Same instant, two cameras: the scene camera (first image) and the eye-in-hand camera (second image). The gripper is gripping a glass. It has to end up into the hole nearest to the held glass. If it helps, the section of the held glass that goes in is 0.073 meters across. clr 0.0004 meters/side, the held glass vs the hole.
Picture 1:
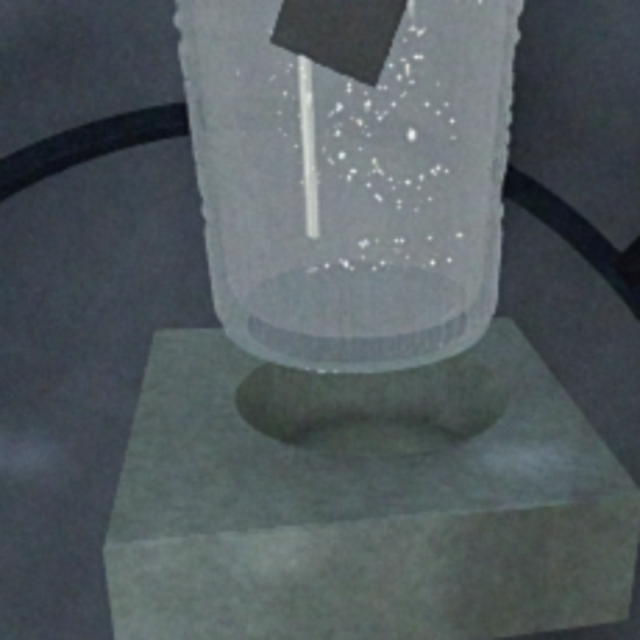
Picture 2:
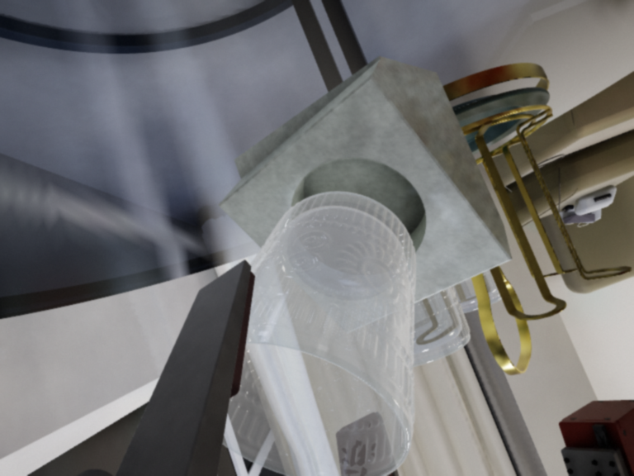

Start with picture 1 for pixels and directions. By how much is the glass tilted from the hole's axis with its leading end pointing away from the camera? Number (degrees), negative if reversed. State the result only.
1
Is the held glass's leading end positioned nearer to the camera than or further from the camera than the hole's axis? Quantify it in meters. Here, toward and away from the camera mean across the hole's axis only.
Nearer, 0.0021 m
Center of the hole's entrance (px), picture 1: x=375, y=390
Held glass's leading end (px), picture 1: x=359, y=322
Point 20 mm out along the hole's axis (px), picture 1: x=376, y=323
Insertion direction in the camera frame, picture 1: [-0.07, 0.92, 0.38]
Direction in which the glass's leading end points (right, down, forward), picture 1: [-0.06, 0.92, 0.39]
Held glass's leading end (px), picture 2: x=344, y=249
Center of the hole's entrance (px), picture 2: x=356, y=221
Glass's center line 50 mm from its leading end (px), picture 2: x=321, y=319
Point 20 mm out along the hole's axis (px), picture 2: x=349, y=242
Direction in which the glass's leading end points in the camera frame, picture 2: [0.24, -0.56, 0.79]
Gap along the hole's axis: 0.0209 m
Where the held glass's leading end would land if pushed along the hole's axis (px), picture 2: x=351, y=227
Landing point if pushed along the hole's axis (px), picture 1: x=360, y=394
